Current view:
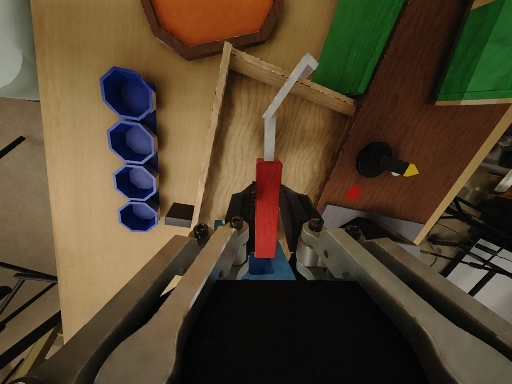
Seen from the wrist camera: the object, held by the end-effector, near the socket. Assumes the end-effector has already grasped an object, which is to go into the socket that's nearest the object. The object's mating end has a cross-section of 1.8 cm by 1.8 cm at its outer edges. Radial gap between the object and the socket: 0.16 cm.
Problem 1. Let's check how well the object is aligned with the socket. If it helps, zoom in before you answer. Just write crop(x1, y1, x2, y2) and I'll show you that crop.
crop(190, 160, 330, 300)
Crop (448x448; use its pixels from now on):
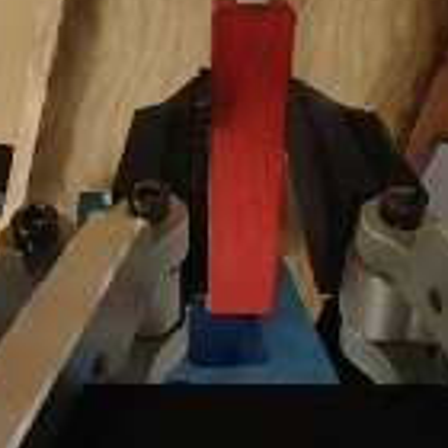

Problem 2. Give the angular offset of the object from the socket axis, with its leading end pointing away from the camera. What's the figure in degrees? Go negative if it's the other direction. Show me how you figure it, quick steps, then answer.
If it were straight, the object would be seen about 50° from end-on
It's seen about 49° from end-on
Its back end leans 50 - 49 = 1° nearer to the camera, so its leading end points further from the camera
So: 1

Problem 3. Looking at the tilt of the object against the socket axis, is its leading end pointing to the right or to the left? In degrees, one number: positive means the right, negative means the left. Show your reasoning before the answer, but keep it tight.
Leading end at (239, 294)
50 mm back along its center line: (245, 130)
If it were straight, that would be at (267, 132)
The difference has a component of 21.8 px to the left
At about 4.1 px/mm, that's 21.8 / 4.1 = 5.3 mm
Its back end leans asin(5.3 / 50) = 6° that way, so its leading end points to the right
So: 6

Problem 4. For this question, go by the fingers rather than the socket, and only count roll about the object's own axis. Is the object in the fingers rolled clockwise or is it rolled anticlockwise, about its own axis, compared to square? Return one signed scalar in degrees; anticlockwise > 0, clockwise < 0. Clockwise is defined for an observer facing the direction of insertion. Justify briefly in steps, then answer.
Across its leading end, its midline runs from (206, 294) to (271, 293)
Square in the fingers, that would run from (206, 293) to (271, 294)
So it's rolled about 2° anticlockwise
So: 2

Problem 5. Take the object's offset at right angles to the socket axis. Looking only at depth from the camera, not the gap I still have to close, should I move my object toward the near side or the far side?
Toward the near side.

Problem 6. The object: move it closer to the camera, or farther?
Closer

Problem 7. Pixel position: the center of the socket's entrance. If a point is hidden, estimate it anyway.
(224, 334)

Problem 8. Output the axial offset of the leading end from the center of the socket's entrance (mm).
6.6 mm

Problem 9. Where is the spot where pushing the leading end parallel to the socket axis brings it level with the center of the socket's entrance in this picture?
(235, 312)

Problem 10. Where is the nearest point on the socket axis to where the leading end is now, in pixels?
(227, 314)
